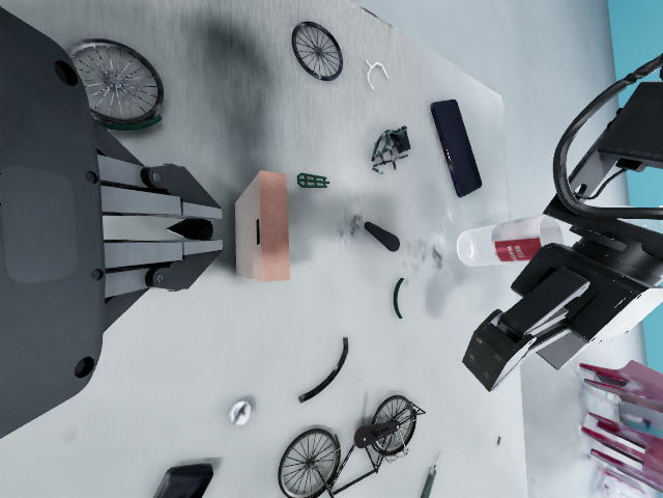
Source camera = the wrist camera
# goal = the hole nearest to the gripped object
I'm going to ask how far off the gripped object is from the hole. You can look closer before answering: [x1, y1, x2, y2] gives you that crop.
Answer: [120, 150, 280, 310]
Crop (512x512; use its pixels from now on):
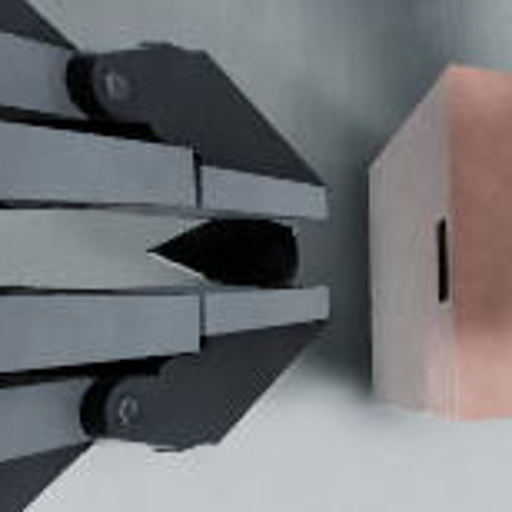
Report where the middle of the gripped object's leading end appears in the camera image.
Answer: [299, 255]
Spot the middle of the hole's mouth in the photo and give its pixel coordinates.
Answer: [442, 260]
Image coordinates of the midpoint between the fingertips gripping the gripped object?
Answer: [255, 252]
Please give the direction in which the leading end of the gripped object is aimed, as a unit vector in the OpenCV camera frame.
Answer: [0.96, 0.01, 0.27]
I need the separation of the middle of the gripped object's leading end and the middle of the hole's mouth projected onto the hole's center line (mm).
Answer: 26.5
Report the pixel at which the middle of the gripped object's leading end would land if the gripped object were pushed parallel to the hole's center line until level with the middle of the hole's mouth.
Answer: [439, 259]
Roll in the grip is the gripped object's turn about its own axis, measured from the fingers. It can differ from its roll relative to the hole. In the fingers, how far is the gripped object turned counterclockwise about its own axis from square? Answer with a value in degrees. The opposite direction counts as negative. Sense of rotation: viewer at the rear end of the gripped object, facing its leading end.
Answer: 15
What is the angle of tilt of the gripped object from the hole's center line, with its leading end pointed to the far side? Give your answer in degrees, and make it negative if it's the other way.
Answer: -14
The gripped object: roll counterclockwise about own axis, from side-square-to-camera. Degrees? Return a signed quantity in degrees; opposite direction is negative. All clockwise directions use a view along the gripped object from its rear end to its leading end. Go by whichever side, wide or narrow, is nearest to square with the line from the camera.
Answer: 15
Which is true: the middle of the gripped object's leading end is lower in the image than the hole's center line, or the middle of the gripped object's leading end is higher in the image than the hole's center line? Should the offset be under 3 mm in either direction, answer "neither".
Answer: neither
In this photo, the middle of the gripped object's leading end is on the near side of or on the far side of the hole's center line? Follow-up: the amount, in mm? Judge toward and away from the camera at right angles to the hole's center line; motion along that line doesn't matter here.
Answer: Hard to tell from this view: probably between 0.0 mm and 12.0 mm to the far side. A closer look or another angle would help.
